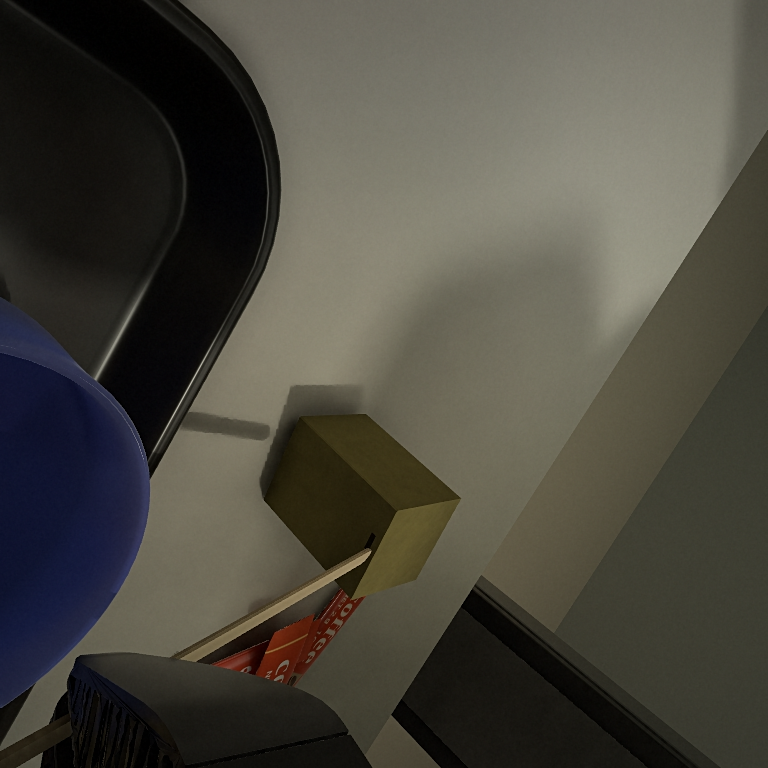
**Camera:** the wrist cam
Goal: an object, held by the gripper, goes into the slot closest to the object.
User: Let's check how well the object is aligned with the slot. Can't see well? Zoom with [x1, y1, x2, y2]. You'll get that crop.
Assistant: [300, 500, 420, 620]
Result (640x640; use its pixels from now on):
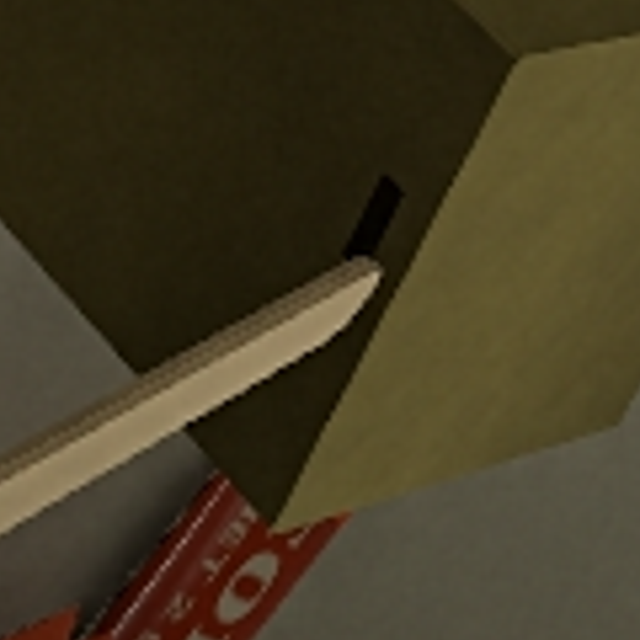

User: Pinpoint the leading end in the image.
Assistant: (360, 288)

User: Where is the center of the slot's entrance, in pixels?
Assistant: (373, 223)

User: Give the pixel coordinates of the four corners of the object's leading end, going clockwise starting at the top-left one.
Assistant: (374, 249), (391, 264), (347, 326), (330, 311)

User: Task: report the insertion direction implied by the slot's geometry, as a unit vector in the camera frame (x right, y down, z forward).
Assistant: [0.65, 0.01, 0.76]

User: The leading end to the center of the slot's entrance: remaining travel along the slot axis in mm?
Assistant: 2.2 mm

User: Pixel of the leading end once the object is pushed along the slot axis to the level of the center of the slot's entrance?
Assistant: (384, 282)

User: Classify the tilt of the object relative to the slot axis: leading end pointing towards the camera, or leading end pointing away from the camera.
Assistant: away

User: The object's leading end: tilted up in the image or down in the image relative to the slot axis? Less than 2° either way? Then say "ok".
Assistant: up
